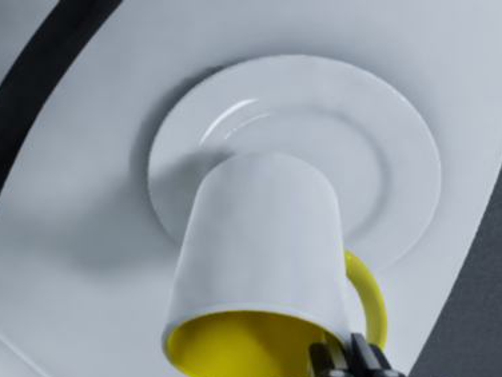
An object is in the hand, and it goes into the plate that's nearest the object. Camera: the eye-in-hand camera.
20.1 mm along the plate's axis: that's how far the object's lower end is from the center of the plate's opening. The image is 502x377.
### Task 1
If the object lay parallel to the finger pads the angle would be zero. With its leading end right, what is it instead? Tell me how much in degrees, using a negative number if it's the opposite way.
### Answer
2
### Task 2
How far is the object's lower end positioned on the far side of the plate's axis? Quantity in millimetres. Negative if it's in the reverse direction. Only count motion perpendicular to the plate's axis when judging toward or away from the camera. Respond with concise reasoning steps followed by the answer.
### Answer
Leading end at (266, 209), plate at (294, 200)
Gap along the axis ≈ 20.1 mm
Pushed straight in, it lands at (268, 188)
Its miss has a component of 10.6 px toward the camera
Scale that way ≈ 1.25 px/mm
Offset = 10.6 / 1.25 = 8.5 mm
Answer: -8.5
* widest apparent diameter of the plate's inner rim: 281 px
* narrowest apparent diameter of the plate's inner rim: 222 px
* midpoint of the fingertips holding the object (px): (338, 352)
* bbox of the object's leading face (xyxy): [197, 150, 336, 256]
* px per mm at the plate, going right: 1.6
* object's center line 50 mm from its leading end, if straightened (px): (260, 275)
